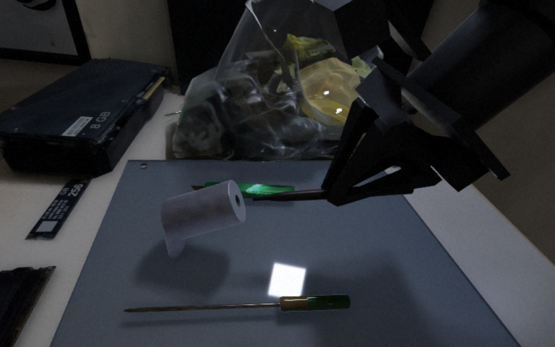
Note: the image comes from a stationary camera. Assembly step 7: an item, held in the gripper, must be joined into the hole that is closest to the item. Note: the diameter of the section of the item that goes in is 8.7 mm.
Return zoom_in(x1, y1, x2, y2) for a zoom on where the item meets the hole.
zoom_in(200, 150, 300, 250)
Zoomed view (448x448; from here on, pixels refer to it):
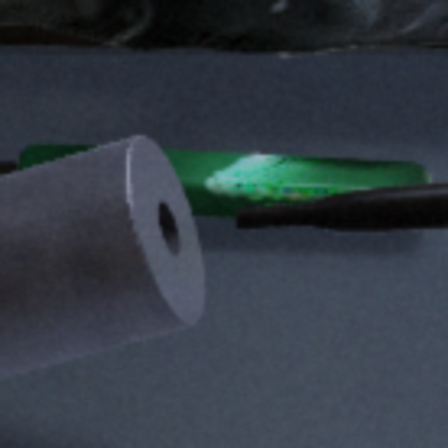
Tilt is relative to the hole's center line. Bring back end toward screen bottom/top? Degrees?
Toward screen top, 12°
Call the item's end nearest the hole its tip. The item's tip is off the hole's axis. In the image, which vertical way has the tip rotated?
Up
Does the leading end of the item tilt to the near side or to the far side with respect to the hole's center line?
Near side
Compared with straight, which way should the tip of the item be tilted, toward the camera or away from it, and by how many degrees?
Away from the camera, 13°
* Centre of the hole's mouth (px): [169, 229]
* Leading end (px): [235, 219]
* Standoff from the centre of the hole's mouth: 12.8 mm
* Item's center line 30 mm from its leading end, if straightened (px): [393, 174]
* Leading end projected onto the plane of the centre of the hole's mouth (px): [169, 238]
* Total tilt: 18°
